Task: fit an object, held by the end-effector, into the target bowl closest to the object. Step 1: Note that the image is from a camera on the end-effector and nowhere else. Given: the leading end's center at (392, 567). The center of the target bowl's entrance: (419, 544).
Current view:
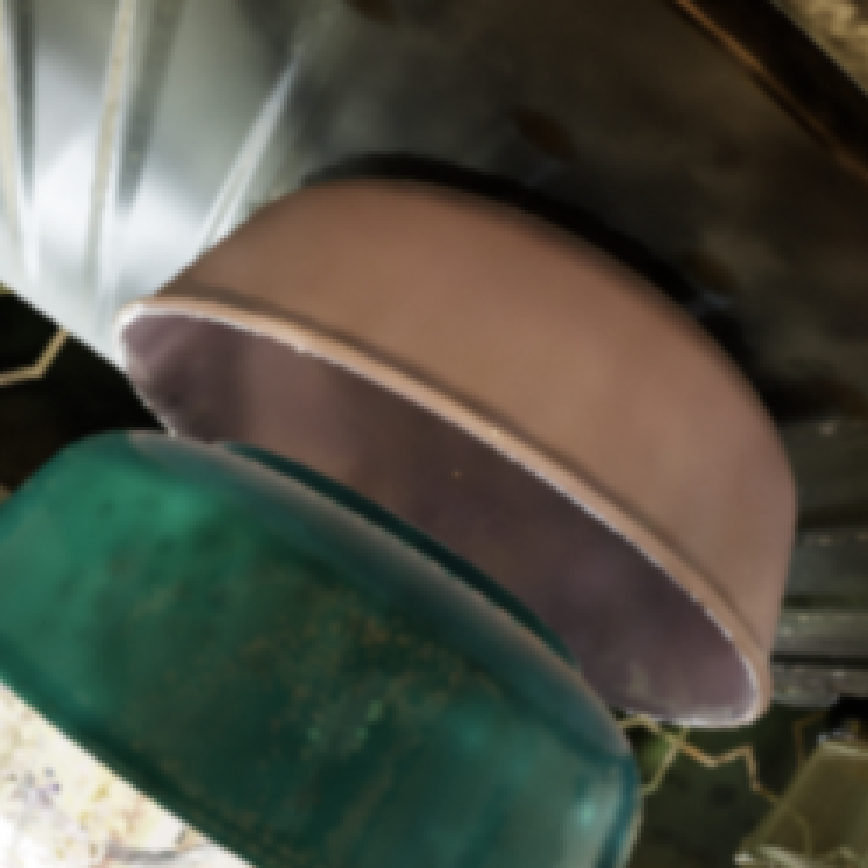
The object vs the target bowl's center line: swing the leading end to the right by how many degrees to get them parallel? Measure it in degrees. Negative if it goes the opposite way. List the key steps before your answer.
Leading end at (392, 567)
30 mm back along its center line: (288, 731)
If it were straight, that would be at (291, 734)
The difference has a component of 4.2 px to the left
At about 6.65 px/mm, that's 4.2 / 6.65 = 0.6 mm
Its back end leans asin(0.6 / 30) = 1° that way, so its leading end points to the right
Answer: -1

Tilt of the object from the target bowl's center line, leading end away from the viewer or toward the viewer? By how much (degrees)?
Toward, 1°

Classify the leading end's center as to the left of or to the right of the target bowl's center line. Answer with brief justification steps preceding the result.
Leading end at (392, 567), target bowl at (419, 544)
Gap along the axis ≈ 5.6 mm
Pushed straight in, it lands at (410, 537)
Its miss has a component of 10.6 px to the left
Scale that way ≈ 6.39 px/mm
Offset = 10.6 / 6.39 = 1.7 mm
Answer: Left
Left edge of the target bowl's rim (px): (125, 365)
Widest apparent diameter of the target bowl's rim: 726 px
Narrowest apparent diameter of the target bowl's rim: 183 px
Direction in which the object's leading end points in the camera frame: [0.53, -0.81, 0.27]
